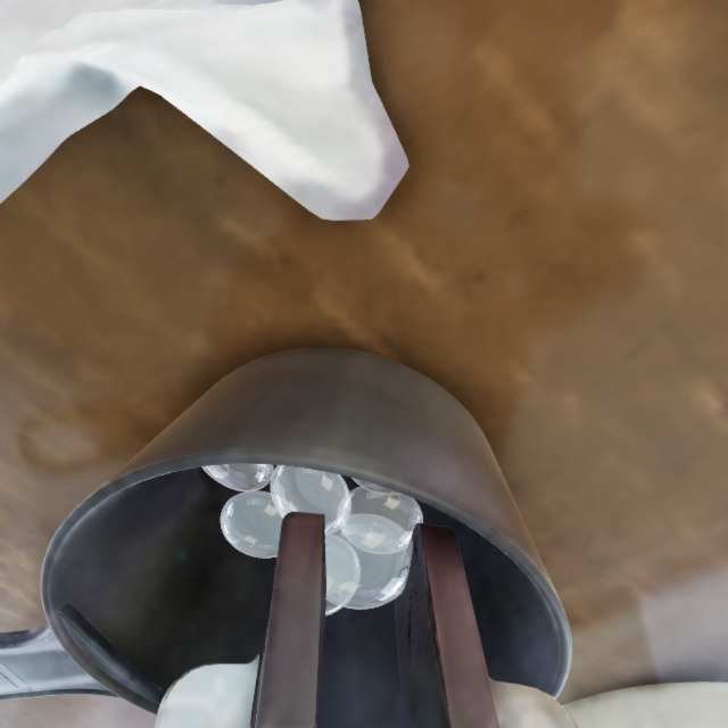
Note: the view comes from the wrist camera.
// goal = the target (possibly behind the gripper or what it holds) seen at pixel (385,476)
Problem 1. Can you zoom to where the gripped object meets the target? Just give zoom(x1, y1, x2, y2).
zoom(290, 450, 480, 640)
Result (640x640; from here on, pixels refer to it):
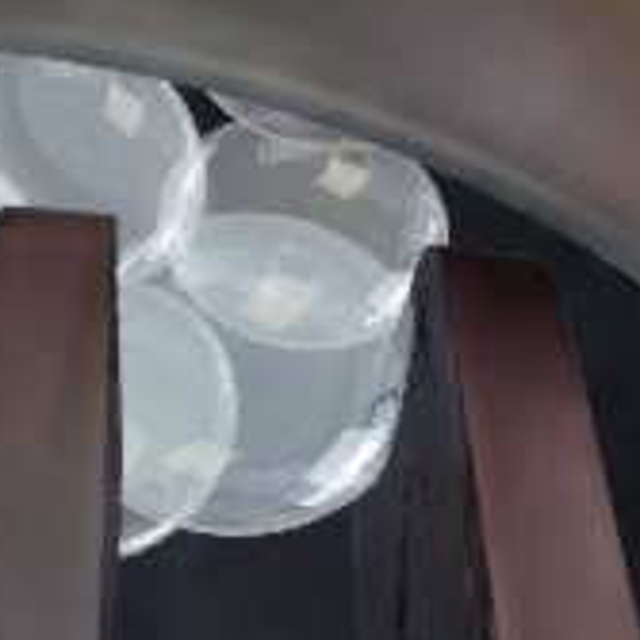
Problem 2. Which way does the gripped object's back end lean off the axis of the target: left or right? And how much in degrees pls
9° right
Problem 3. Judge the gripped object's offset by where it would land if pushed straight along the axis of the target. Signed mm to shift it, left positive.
-2 mm
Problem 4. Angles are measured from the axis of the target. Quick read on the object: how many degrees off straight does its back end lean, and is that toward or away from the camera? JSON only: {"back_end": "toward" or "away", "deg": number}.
{"back_end": "toward", "deg": 8}
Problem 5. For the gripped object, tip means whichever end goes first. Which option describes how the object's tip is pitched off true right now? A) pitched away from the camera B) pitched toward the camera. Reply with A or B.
A
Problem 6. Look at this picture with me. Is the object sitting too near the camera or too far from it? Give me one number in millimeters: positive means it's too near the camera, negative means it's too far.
-1 mm
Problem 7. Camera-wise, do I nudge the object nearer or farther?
nearer
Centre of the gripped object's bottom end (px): [237, 325]
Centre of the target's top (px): [320, 86]
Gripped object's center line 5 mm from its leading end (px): [241, 397]
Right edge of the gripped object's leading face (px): [406, 335]
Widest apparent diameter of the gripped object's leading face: 342 px
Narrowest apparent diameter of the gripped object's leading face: 254 px
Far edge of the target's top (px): [309, 153]
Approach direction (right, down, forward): [0.13, -0.57, 0.81]
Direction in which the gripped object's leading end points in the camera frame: [-0.04, -0.47, 0.88]
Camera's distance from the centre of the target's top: 12.8 cm
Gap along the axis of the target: 17 mm
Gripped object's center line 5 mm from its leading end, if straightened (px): [224, 405]
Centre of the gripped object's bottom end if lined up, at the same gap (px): [285, 323]
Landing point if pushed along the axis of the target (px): [277, 88]
